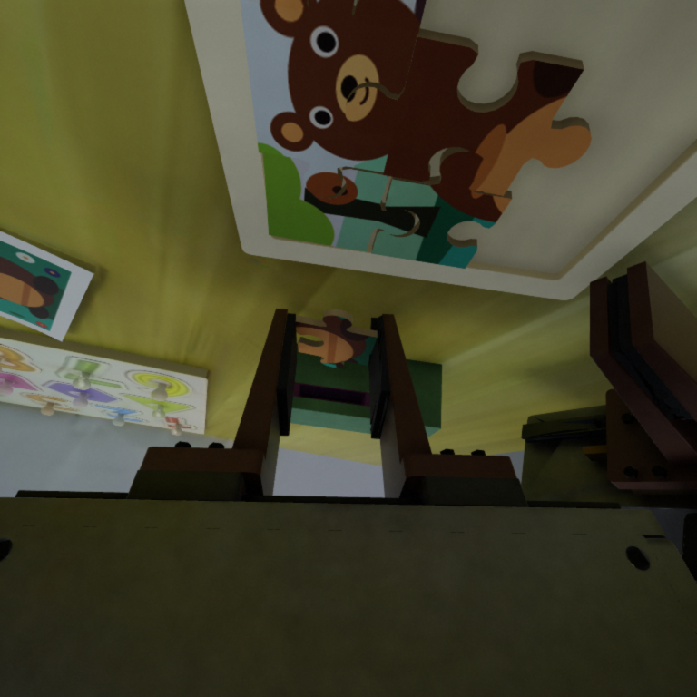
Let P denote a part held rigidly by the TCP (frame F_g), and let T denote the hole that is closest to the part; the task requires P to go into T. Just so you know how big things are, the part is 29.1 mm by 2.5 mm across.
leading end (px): [332, 364]
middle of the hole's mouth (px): [332, 394]
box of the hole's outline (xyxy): [297, 384, 366, 404]
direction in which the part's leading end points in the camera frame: [-0.08, 0.38, 0.92]
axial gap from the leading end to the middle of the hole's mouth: 20.7 mm
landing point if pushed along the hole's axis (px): [329, 379]
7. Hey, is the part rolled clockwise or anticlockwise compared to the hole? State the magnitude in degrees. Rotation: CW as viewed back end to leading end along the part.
clockwise, 4 degrees
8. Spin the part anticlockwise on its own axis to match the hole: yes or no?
yes
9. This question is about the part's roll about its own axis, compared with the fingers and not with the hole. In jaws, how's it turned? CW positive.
+9°
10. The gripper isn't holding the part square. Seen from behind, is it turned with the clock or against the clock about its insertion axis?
It's turned with the clock.
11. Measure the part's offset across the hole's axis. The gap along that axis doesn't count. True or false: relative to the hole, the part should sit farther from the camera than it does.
False
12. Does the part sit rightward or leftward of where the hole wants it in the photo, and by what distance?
Leftward, 2.8 mm
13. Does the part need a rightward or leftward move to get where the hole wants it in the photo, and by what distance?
Rightward, 2.8 mm
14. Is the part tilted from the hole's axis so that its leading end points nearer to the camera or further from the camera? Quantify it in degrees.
further, 1 degree
